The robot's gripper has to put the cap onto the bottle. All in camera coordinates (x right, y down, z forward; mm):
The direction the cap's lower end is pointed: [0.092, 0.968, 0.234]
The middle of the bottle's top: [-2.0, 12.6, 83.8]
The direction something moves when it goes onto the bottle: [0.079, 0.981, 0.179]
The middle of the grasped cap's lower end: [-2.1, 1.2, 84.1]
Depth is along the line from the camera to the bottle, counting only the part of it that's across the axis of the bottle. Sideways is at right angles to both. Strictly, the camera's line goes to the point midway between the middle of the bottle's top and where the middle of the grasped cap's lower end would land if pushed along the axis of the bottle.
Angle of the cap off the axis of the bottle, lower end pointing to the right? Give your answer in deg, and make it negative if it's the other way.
1
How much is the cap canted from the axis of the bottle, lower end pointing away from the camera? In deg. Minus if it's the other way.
3
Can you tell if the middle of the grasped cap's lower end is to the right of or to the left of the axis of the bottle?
Right
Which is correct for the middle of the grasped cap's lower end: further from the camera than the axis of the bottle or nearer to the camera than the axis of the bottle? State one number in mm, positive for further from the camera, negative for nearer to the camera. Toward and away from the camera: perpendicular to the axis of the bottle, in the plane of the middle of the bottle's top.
2.3
